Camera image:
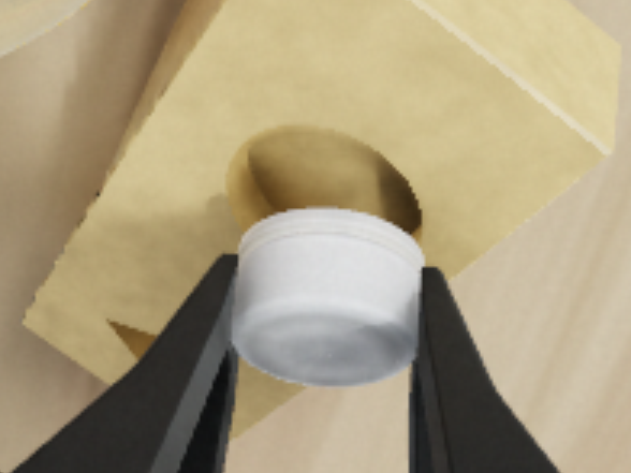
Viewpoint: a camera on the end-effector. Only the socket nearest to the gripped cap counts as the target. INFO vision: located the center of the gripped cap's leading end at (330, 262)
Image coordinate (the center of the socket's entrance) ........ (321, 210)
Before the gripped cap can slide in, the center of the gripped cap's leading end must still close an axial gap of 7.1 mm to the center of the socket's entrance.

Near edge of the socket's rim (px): (353, 137)
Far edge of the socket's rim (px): (294, 271)
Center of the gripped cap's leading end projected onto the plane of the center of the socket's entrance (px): (343, 233)
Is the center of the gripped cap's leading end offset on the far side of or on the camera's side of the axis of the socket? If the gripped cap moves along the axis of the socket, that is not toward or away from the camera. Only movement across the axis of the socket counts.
Far side
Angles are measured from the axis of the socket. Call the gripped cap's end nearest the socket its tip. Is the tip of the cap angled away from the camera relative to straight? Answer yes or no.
no
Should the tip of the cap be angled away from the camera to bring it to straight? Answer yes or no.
yes
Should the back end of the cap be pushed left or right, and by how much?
Left, 16°
